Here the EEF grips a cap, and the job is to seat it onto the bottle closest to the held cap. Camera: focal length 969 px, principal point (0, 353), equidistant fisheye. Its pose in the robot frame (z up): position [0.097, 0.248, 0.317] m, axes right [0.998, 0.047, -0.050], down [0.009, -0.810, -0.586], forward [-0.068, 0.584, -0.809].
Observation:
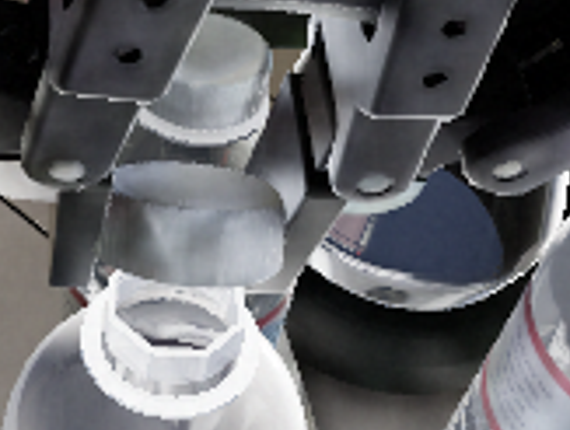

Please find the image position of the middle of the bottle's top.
(176, 299)
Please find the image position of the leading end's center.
(186, 253)
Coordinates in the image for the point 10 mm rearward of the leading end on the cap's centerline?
(192, 192)
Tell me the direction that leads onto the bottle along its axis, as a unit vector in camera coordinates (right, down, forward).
[0.05, 0.59, 0.81]
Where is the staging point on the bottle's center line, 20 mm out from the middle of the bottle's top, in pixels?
(188, 216)
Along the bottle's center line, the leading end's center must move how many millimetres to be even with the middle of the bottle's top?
12.1 mm
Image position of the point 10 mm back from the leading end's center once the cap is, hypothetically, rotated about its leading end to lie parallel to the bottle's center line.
(192, 209)
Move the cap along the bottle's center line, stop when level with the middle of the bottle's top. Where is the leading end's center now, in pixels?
(179, 302)
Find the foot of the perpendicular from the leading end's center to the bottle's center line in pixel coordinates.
(183, 251)
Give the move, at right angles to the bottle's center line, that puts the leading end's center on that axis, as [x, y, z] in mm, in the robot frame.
[-0.4, 0.6, 0.0]
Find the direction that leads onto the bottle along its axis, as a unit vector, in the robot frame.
[0.00, 0.00, -1.00]
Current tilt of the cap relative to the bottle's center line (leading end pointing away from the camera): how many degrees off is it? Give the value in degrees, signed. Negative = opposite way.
-29
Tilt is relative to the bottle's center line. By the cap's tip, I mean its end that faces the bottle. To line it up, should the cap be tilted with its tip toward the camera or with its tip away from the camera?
Tilt it 29° with its tip away from the camera.
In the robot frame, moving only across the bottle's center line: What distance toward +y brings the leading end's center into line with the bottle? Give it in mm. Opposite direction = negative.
0.6
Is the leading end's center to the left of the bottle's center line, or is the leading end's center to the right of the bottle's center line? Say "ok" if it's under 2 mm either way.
ok
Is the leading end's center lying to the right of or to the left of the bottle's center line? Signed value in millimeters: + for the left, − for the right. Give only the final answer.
-0.5
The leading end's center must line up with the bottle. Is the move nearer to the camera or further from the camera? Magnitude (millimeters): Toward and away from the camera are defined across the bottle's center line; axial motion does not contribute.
further, 0.5 mm
